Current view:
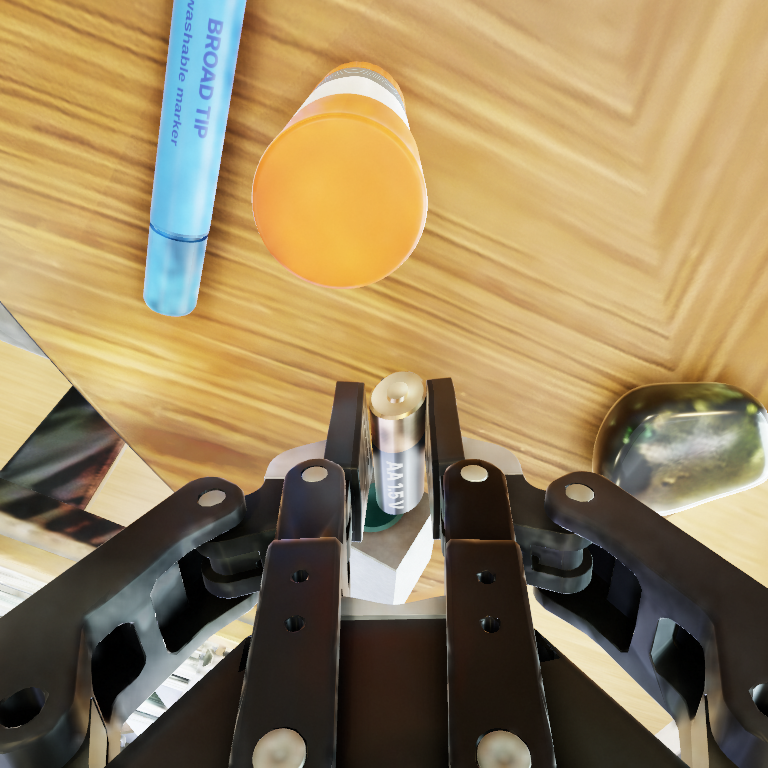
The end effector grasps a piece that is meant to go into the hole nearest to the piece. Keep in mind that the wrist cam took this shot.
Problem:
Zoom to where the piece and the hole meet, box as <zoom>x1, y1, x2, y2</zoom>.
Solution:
<zoom>250, 310, 530, 590</zoom>
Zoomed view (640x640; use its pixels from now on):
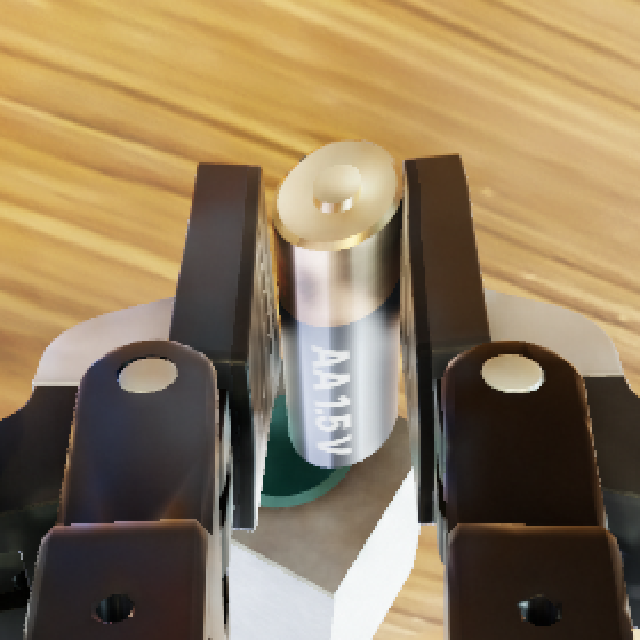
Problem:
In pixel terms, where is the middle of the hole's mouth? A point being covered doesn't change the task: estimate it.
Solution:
(291, 449)
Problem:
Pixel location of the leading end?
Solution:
(342, 423)
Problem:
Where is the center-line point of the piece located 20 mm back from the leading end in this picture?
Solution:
(340, 339)
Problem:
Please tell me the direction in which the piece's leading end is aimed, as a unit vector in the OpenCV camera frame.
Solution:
[0.03, 0.64, 0.77]
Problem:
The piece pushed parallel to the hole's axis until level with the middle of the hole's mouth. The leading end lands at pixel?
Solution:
(338, 465)
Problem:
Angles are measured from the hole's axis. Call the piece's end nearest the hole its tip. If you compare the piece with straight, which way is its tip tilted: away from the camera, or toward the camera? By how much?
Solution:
Away from the camera, 4 degrees
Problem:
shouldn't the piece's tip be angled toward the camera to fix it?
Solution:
yes
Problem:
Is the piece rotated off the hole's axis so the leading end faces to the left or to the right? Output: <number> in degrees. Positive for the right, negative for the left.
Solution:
4
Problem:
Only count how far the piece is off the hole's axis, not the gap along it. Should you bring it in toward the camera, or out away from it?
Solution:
Out away from it
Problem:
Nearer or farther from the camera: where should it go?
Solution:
farther
